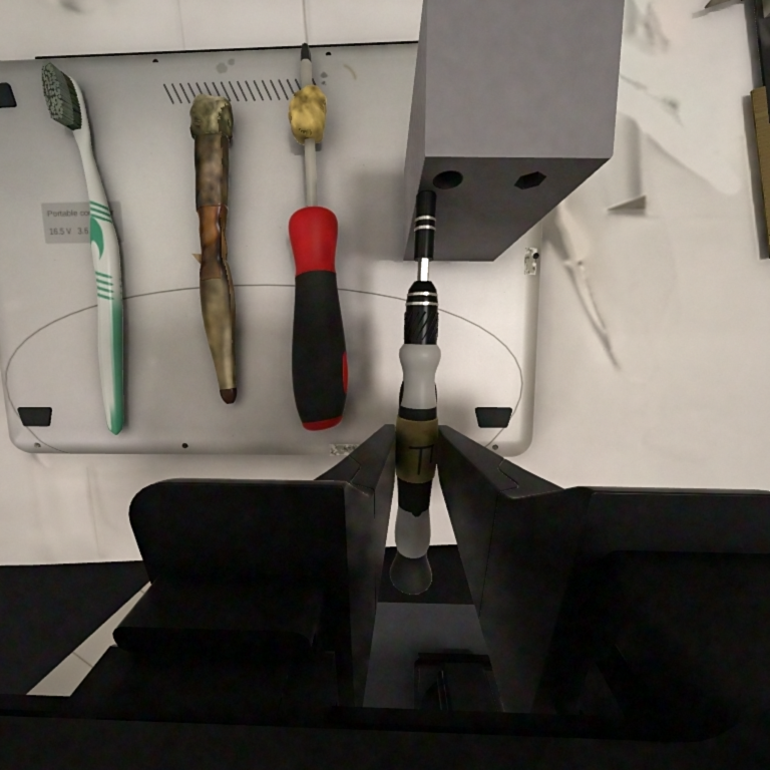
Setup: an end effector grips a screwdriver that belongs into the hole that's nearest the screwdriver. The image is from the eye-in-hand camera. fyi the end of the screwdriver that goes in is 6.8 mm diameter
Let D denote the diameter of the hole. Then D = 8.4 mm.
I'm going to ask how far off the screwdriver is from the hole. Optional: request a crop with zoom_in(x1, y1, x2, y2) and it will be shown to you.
zoom_in(320, 120, 500, 300)
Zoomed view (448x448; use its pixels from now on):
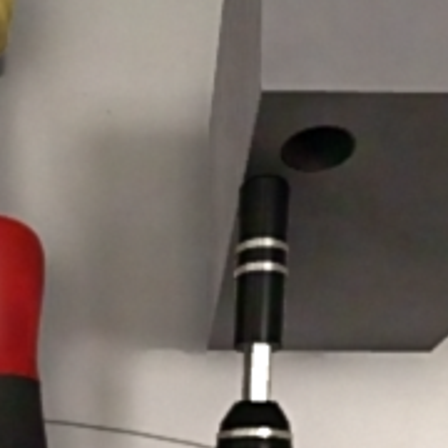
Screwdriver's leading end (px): [264, 185]
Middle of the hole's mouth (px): [317, 149]
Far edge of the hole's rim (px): [316, 170]
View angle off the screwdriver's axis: 66.3°
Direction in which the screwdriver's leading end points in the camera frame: [0.02, -0.98, -0.17]
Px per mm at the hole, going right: 8.5
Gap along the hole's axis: 1.6 mm
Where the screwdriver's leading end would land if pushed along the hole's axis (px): [264, 172]
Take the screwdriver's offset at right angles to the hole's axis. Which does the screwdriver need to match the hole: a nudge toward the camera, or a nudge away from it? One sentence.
It needs a nudge toward the camera.
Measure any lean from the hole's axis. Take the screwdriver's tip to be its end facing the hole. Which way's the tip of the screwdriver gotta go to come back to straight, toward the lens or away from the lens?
Away
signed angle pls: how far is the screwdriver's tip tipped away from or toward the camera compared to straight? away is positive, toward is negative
-4.4°
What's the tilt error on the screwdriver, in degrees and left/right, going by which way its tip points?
1.7° right
